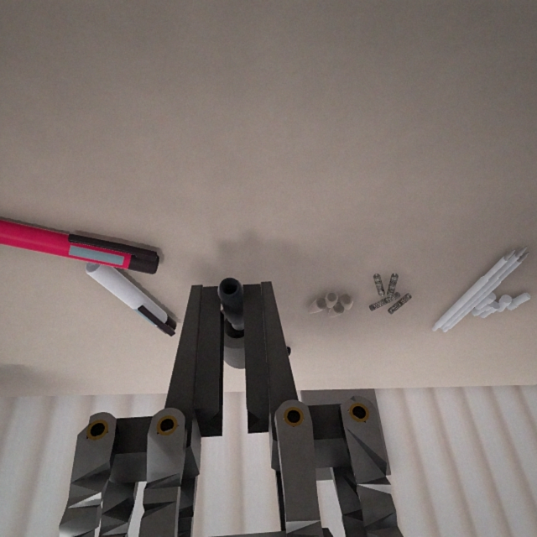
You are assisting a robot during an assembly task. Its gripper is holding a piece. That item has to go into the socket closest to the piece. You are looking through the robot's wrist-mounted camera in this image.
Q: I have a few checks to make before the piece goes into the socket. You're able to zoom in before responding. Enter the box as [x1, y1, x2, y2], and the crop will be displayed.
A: [170, 270, 310, 410]
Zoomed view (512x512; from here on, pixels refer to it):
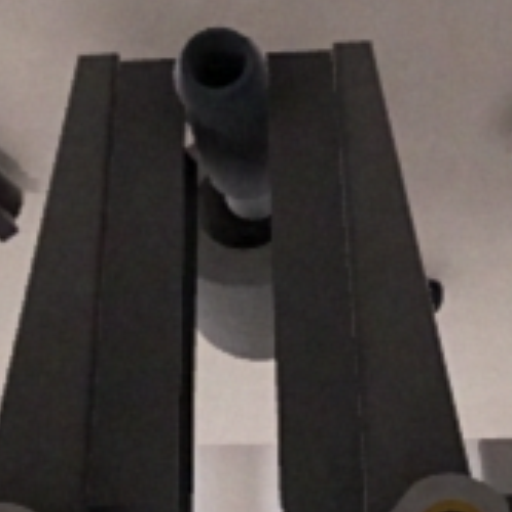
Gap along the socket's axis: 22.2 mm
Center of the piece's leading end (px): [254, 191]
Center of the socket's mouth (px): [245, 201]
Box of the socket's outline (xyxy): [194, 155, 297, 249]
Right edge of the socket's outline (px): [296, 189]
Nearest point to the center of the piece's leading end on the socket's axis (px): [230, 135]
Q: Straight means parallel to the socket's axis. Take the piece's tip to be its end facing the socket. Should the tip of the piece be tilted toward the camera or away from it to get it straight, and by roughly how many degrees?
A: Toward the camera, 9°
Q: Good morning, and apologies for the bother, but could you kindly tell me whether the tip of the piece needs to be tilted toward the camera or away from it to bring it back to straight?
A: Toward
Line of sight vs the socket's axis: 26°
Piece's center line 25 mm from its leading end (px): [238, 135]
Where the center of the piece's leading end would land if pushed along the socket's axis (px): [268, 254]
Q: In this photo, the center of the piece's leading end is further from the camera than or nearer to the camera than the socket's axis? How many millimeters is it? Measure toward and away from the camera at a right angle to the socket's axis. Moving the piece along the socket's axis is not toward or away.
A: 9.5 mm nearer
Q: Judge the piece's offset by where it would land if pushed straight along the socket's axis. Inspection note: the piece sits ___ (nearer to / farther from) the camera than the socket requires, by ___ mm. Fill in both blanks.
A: Nearer to, 9.5 mm
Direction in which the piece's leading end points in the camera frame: [0.01, 0.41, 0.91]
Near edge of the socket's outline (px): [256, 248]
